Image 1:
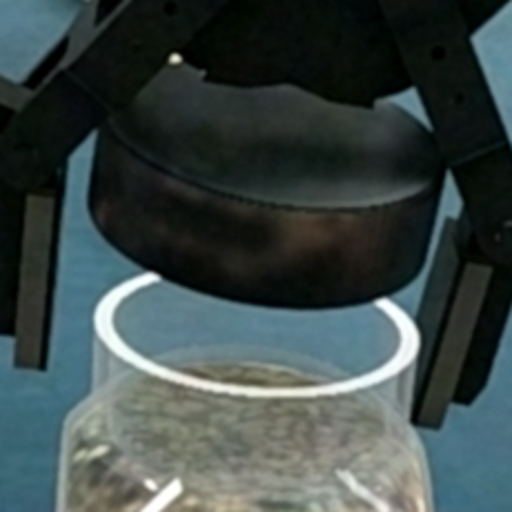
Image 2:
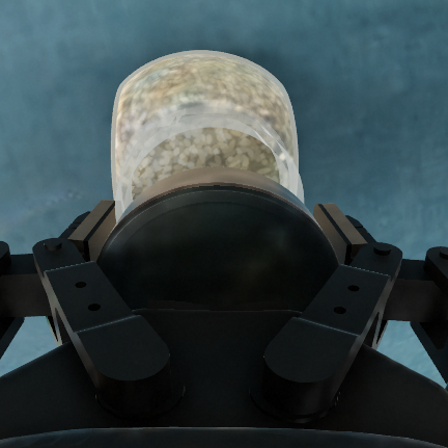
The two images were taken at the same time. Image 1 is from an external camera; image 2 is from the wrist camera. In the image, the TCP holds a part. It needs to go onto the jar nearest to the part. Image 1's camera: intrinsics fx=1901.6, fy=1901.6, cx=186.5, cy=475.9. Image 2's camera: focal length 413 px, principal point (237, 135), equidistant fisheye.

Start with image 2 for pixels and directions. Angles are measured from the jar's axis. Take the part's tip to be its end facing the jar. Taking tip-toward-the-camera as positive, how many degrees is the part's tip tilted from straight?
-7 degrees
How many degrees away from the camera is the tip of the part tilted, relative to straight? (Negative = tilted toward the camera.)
7°
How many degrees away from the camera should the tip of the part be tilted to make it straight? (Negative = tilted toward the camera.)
-7°
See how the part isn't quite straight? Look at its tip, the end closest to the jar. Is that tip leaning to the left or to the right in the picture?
Right
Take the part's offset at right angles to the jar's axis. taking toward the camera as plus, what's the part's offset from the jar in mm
-14 mm
